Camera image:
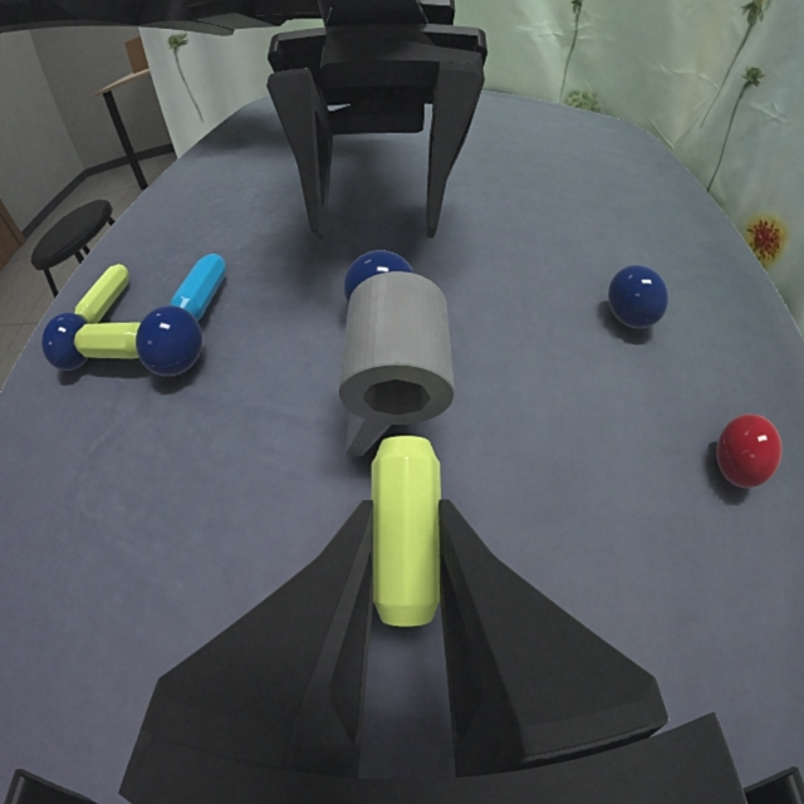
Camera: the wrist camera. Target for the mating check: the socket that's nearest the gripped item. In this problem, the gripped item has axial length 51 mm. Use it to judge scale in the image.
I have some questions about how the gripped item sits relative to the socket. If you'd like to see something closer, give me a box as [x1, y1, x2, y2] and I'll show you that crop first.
[240, 240, 600, 600]
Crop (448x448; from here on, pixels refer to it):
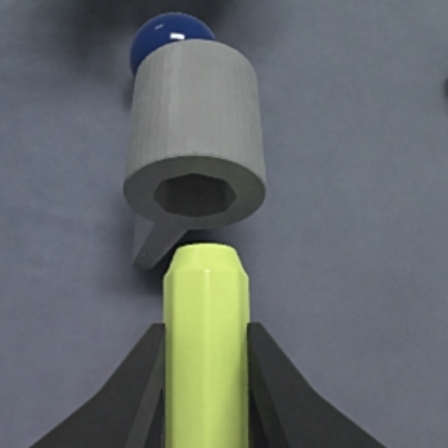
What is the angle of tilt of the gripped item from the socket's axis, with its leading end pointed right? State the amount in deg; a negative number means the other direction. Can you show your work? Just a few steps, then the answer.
Leading end at (205, 250)
30 mm back along its center line: (206, 381)
If it were straight, that would be at (205, 379)
The difference has a component of 1.2 px right
At about 4.66 px/mm, that's 1.2 / 4.66 = 0.3 mm
Its back end leans asin(0.3 / 30) = 1° that way, so its leading end points left
Answer: -1
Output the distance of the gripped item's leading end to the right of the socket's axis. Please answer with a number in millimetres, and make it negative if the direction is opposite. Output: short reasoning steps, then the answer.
Leading end at (205, 250), socket at (194, 197)
Gap along the axis ≈ 12.1 mm
Pushed straight in, it lands at (205, 205)
Its miss has a component of 11.0 px right
Scale that way ≈ 4.17 px/mm
Offset = 11.0 / 4.17 = 2.6 mm
Answer: 2.6
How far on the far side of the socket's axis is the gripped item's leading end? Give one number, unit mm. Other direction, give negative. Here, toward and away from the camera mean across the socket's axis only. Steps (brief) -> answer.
Leading end at (205, 250), socket at (194, 197)
Gap along the axis ≈ 12.1 mm
Pushed straight in, it lands at (205, 205)
Its miss has a component of 8.0 px to the far side
Scale that way ≈ 2.13 px/mm
Offset = 8.0 / 2.13 = 3.8 mm
Answer: 3.8
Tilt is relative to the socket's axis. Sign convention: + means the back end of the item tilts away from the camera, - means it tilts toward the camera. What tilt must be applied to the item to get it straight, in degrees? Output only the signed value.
-12
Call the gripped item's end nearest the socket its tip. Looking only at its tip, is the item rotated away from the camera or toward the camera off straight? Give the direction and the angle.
Toward the camera, 12°
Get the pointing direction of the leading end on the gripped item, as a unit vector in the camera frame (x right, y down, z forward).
[-0.01, -0.95, 0.32]
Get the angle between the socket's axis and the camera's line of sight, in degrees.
59
